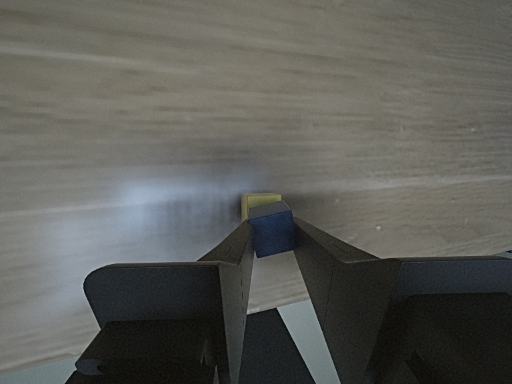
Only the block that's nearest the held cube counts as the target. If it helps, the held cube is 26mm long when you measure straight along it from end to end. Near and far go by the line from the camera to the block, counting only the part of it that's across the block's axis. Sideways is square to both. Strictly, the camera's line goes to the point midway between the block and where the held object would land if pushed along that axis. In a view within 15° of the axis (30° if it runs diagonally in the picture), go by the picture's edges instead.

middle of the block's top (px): (264, 212)
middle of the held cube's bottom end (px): (269, 219)
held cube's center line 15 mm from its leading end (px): (271, 227)
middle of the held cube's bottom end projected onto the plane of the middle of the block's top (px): (266, 217)
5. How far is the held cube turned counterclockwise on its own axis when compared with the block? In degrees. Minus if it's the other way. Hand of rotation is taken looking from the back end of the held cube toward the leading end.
14
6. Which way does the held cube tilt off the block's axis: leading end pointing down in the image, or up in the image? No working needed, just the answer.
up
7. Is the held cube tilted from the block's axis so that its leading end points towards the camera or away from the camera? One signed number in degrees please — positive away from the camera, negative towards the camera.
7
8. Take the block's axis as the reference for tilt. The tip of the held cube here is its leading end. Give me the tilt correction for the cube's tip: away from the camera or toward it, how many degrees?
Toward the camera, 7°
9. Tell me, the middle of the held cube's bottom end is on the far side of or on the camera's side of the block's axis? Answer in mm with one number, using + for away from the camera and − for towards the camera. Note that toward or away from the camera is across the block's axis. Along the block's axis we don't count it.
3
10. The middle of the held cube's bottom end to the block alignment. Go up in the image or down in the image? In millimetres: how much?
3 mm up
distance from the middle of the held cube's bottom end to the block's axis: 4 mm
